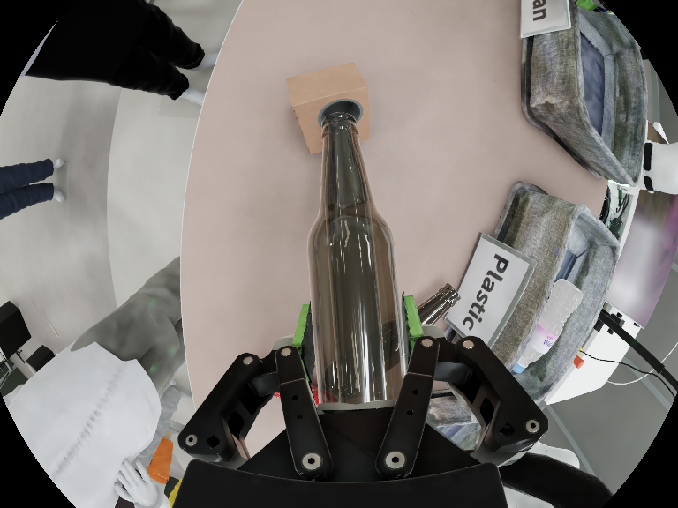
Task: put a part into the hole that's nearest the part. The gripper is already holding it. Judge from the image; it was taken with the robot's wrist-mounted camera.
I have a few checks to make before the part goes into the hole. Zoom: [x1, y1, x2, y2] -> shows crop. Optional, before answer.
[250, 70, 420, 240]
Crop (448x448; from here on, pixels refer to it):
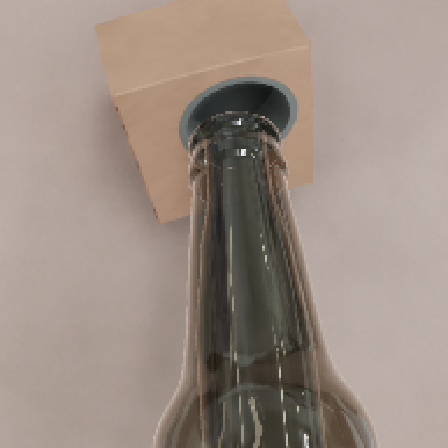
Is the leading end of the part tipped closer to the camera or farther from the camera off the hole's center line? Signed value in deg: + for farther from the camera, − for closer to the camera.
-1.5
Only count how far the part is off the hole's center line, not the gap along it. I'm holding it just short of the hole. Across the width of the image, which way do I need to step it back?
To the right.
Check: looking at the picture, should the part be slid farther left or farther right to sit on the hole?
Farther right
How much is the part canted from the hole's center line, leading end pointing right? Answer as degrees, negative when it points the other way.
11.0
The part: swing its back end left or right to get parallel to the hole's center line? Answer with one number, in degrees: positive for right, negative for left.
11.0
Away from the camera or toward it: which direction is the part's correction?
Toward the camera.
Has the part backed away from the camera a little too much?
Yes
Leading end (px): (234, 138)
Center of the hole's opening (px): (239, 121)
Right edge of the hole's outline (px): (289, 104)
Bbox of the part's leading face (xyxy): [188, 108, 279, 165]
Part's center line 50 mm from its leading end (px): (250, 292)
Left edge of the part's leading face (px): (190, 148)
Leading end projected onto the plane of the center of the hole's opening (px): (230, 128)
